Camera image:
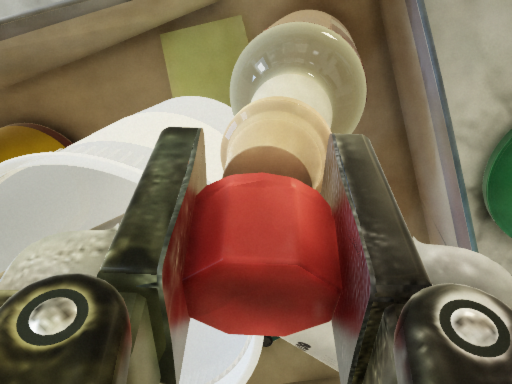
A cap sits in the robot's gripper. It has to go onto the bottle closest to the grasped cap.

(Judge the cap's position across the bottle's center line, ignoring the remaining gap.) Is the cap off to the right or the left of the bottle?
It's off to the right.
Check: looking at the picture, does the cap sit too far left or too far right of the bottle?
Too far right
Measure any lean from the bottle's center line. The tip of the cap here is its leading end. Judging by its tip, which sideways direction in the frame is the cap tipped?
Left
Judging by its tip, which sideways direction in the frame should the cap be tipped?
Right
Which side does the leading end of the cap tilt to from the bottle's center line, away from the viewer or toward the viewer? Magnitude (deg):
23° toward
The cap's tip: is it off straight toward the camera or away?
Toward, by 23°.
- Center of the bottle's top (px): (266, 189)
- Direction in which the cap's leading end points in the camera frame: [0.03, -0.76, 0.65]
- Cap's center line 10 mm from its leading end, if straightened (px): (250, 253)
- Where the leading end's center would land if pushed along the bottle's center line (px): (269, 190)
